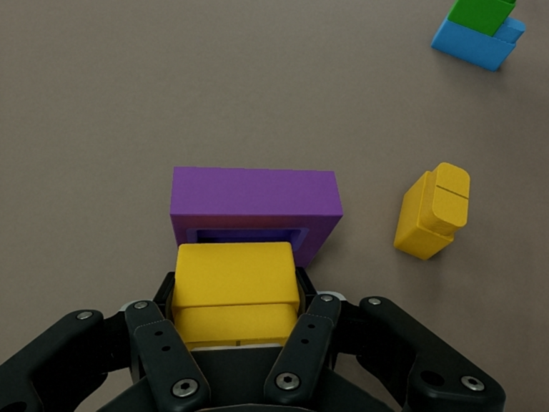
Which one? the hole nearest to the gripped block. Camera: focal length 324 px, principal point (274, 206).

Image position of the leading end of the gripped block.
(236, 260)
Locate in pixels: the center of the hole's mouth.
(247, 240)
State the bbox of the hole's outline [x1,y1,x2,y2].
[194, 229, 302, 251]
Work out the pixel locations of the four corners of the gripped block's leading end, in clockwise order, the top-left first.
(178, 243), (291, 241), (285, 275), (183, 278)
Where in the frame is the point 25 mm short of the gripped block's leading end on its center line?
(236, 297)
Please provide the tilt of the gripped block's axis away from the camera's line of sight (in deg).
49.7
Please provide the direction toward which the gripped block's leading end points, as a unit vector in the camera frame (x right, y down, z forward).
[-0.10, -0.65, 0.76]
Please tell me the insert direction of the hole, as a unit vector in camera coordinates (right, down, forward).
[-0.08, -0.86, 0.50]
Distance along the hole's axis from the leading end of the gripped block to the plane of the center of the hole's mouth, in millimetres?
15 mm
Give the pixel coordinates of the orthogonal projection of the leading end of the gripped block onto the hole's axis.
(248, 263)
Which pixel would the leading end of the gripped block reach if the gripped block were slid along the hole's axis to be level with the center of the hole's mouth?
(235, 237)
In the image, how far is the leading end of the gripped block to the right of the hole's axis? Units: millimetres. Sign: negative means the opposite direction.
-7
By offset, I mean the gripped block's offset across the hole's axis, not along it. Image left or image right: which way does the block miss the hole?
Image left
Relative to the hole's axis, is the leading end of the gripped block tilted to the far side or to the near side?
Far side
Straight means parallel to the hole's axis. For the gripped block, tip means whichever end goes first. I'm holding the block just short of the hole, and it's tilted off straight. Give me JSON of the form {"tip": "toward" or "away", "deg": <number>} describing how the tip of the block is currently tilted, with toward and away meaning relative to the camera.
{"tip": "away", "deg": 19.2}
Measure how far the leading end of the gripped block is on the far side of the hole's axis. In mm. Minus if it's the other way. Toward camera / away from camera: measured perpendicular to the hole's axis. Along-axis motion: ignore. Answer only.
-6
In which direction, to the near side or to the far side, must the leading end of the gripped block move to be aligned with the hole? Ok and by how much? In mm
6 mm to the far side
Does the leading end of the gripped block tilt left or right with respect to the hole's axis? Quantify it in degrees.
0.2 deg left
